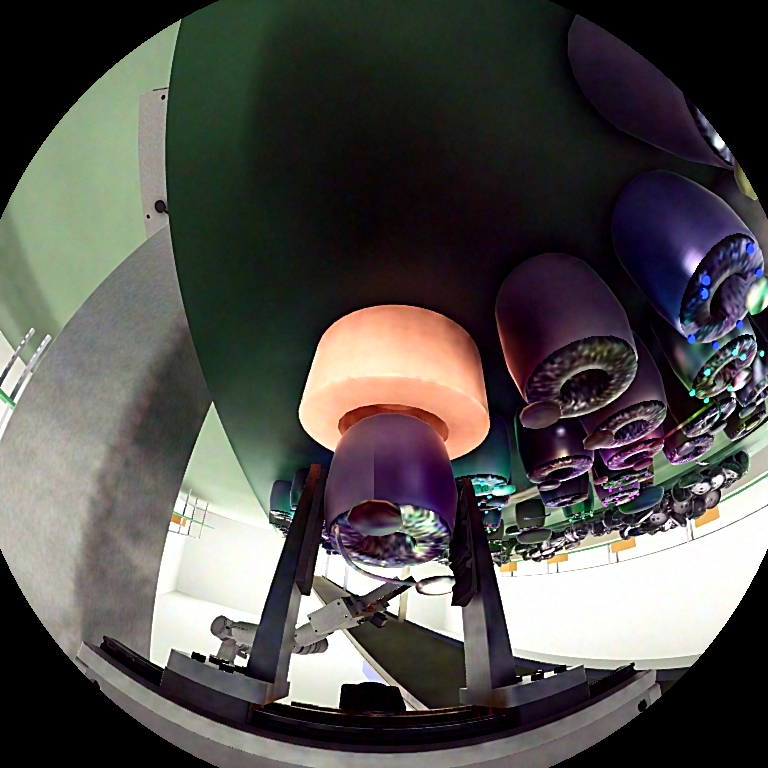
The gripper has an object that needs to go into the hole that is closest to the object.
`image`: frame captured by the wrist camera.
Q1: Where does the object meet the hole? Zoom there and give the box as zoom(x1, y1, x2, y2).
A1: zoom(260, 360, 540, 640)
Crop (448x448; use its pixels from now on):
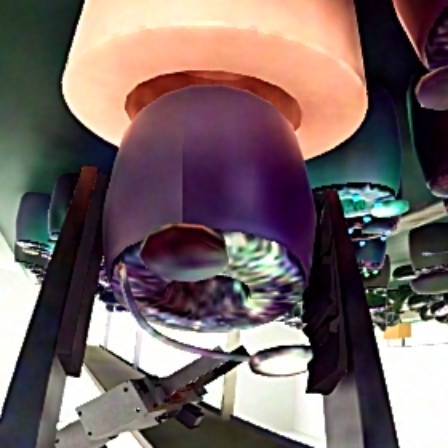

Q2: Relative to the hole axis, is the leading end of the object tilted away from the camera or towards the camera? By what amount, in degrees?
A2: 24 deg away

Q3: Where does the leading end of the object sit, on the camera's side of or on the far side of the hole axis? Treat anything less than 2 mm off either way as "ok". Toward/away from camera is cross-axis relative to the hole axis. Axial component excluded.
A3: ok

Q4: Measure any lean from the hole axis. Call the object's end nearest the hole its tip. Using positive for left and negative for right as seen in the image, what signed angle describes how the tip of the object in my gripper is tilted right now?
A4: 2°

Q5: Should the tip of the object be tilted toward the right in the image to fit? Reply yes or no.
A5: yes
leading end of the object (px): [210, 151]
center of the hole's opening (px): [213, 118]
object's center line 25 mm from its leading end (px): [209, 220]
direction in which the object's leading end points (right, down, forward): [0.03, -0.49, 0.87]
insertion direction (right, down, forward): [0.09, -0.80, 0.59]
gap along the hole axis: 10.5 mm
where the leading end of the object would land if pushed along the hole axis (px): [213, 119]
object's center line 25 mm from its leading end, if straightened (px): [203, 236]
